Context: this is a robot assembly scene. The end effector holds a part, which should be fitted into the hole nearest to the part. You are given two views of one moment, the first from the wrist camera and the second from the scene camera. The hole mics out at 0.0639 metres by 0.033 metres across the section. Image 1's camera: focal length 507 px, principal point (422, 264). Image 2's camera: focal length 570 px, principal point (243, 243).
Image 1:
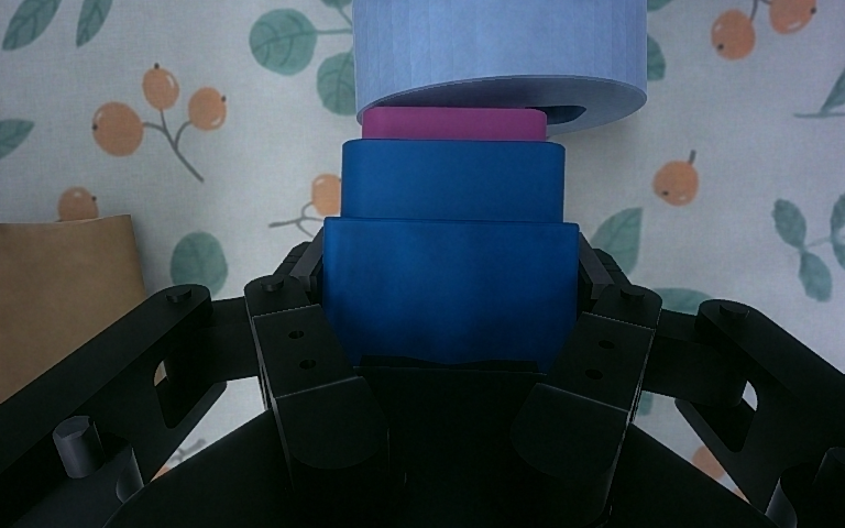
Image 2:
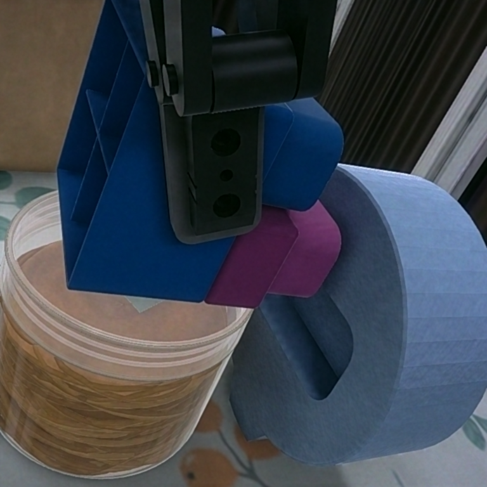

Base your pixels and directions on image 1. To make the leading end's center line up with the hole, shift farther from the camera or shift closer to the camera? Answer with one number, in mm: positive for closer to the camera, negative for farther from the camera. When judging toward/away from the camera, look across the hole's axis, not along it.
-27
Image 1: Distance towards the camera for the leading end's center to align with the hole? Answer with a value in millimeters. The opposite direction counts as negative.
-27
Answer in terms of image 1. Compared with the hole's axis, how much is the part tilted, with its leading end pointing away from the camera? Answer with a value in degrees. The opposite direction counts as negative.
4
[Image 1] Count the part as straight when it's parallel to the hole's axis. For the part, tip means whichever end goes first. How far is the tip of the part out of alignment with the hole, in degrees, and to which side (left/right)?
3 degrees, right
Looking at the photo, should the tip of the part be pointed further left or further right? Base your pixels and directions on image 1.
It should be pointed further left.
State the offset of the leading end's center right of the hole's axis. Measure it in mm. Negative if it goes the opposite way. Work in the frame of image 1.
-15
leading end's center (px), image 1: (453, 119)
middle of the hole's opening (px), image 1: (495, 118)
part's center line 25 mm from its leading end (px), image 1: (450, 194)
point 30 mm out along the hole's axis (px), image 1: (497, 198)
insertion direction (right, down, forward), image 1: [-0.03, -1.00, -0.07]
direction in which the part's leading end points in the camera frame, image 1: [0.03, -1.00, 0.00]
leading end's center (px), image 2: (292, 221)
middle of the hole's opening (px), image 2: (295, 309)
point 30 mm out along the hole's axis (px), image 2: (220, 309)
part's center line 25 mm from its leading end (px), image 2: (229, 208)
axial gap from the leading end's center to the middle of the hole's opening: 5 mm
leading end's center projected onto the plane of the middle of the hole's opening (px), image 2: (304, 222)
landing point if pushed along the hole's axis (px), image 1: (453, 103)
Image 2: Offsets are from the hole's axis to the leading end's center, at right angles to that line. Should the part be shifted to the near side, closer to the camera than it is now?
No
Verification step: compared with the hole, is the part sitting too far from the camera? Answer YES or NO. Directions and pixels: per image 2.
NO
